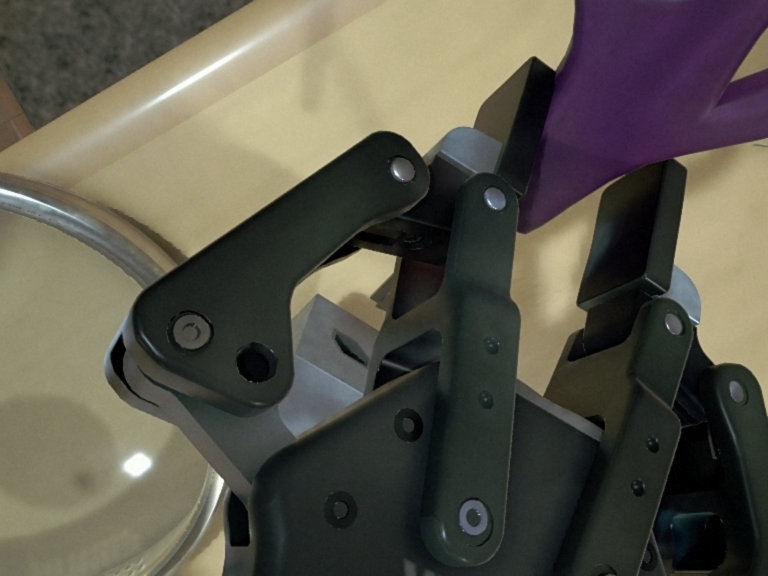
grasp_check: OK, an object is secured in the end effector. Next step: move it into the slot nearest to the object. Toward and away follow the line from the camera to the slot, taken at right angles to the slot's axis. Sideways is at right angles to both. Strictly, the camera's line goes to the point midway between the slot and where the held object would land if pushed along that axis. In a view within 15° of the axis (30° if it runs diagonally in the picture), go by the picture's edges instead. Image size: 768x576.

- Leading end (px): (380, 305)
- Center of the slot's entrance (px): (351, 349)
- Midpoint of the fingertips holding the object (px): (584, 134)
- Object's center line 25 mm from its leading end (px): (418, 271)
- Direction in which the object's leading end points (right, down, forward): [-0.47, 0.43, 0.77]
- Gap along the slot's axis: 22 mm
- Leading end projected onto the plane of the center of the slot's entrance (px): (346, 336)

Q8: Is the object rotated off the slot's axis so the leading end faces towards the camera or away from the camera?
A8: Away

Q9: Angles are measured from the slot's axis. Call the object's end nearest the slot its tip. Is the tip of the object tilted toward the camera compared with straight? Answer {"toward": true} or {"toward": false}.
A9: {"toward": false}
